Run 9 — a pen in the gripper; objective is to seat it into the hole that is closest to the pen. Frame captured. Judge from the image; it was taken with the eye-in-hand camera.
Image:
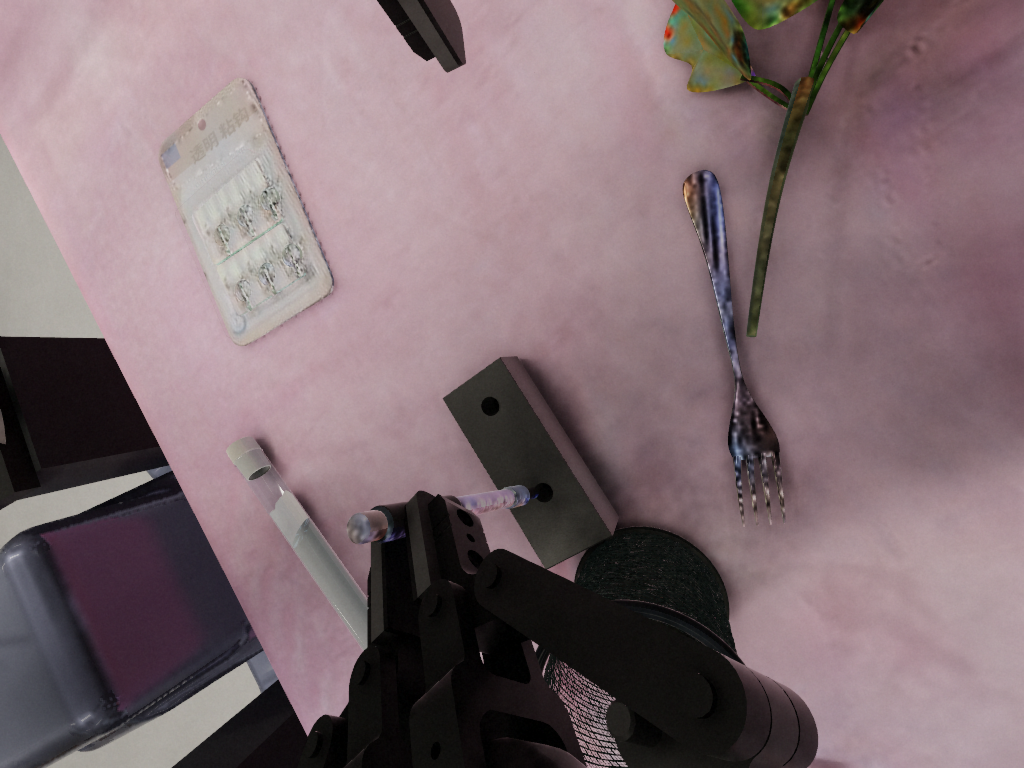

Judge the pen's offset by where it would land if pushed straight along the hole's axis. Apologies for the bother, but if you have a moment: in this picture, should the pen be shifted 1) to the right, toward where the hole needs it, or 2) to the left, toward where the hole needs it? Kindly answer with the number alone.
1
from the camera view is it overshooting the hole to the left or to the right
to the left
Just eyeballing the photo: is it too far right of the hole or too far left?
It's too far left.
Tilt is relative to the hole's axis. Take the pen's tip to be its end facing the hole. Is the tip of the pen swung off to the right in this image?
Yes.
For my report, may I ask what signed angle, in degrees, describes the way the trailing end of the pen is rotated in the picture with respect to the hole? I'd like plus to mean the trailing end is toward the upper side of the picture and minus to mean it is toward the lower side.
+12°
